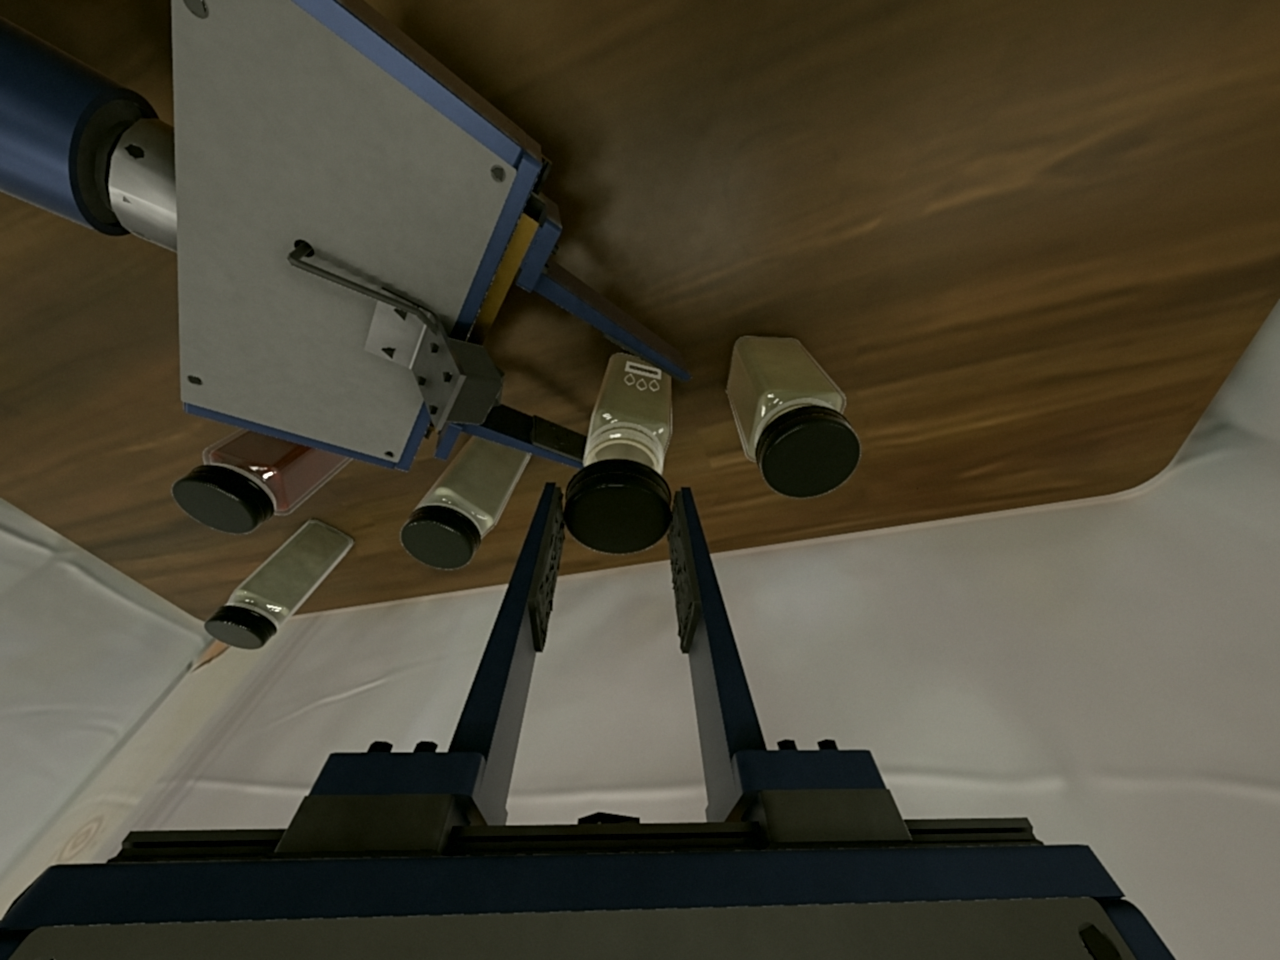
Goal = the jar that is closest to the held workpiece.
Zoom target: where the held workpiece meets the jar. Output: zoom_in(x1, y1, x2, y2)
zoom_in(490, 350, 690, 550)
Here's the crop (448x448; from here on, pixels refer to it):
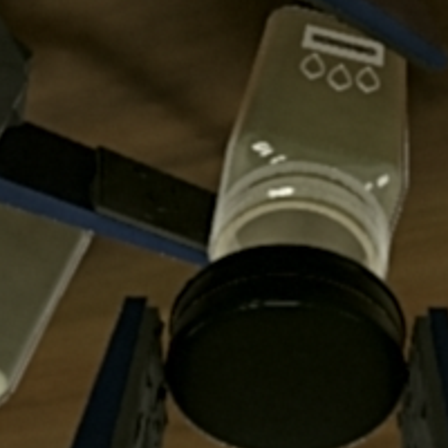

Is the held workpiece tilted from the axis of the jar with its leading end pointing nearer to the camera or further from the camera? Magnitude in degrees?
5 degrees nearer

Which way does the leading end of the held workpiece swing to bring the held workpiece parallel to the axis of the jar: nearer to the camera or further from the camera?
Further

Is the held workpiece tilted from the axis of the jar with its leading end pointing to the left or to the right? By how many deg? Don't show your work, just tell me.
4 degrees left

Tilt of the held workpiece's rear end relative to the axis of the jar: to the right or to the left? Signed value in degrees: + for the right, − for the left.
4

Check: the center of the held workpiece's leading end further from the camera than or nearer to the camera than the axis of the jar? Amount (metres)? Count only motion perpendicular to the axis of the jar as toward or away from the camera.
0.009 m nearer

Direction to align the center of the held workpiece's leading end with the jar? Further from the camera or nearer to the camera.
Further

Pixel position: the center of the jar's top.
(296, 273)

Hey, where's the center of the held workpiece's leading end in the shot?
(288, 332)

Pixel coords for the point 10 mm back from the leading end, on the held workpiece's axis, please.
(286, 375)

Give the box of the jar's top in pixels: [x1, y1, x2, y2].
[211, 200, 381, 339]

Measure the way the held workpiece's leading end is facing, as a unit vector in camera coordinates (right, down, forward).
[0.00, -0.67, 0.74]

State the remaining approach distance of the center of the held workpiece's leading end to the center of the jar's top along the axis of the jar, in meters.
0.030 m

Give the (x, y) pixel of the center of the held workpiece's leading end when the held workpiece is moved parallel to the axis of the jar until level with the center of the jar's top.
(302, 238)

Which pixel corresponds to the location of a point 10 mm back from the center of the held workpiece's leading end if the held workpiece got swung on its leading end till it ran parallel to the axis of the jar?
(282, 371)
